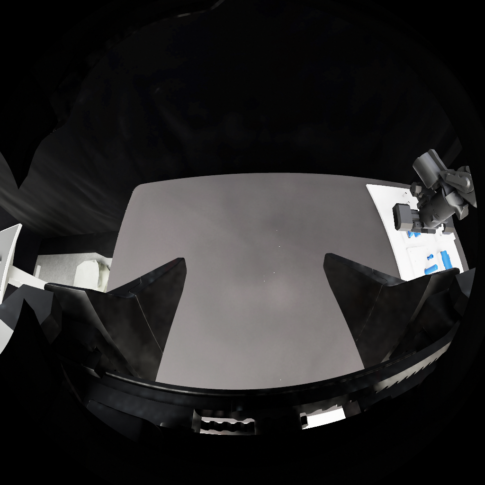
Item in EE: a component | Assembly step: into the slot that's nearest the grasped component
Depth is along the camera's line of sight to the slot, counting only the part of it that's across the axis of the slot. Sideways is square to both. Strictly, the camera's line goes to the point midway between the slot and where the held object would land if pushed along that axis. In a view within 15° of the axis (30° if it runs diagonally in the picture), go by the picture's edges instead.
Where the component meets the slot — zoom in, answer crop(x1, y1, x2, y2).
crop(370, 190, 470, 290)
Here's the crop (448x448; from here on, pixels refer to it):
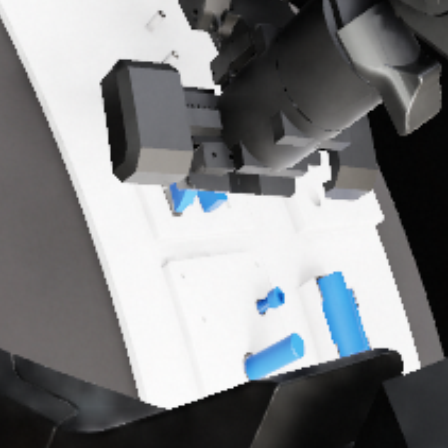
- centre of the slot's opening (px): (171, 199)
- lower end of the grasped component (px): (176, 198)
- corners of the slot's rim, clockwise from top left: (162, 185), (169, 185), (180, 212), (173, 213)
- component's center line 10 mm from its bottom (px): (182, 190)
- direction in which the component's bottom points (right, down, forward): [0.29, 0.49, 0.82]
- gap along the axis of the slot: 5 mm
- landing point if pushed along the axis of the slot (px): (171, 202)
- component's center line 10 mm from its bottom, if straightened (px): (185, 191)
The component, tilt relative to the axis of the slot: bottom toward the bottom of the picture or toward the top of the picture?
down
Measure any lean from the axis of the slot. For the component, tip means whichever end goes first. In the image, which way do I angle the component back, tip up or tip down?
Tip up
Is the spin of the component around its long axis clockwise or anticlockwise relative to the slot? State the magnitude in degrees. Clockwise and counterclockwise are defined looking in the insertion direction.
Can't tell exactly from this view: somewhere between 43 degrees clockwise and 10 degrees clockwise. I'd look again from closer, or from another side.
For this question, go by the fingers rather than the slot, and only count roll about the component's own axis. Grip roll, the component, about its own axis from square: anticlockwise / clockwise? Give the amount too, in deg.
Unclear from this view: somewhere between 10 degrees clockwise and 23 degrees anticlockwise. I'd look again from closer, or from another side.
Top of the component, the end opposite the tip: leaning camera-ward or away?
Camera-ward
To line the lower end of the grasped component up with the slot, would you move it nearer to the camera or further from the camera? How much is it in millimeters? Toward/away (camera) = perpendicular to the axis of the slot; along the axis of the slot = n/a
Can't tell exactly from this view: probably between 6 mm nearer and 5 mm further. A closer look or another angle would help.
